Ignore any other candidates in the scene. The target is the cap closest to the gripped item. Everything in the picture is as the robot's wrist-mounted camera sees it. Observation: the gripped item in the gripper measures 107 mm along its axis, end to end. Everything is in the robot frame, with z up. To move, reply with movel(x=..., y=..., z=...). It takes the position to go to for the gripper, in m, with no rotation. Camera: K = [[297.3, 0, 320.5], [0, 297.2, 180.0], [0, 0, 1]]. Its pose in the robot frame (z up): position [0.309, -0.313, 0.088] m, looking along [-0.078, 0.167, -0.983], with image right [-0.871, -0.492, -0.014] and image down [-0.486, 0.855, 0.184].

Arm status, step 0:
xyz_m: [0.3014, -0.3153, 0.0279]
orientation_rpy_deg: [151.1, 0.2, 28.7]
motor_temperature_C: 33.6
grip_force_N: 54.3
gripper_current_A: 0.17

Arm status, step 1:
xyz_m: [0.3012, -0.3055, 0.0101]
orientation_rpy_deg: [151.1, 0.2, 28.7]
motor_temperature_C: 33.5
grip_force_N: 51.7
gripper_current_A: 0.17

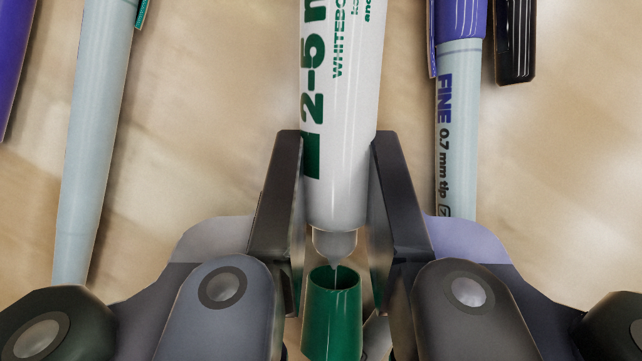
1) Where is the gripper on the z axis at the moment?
0.0101 m
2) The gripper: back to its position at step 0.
movel(x=0.3014, y=-0.3153, z=0.0279)
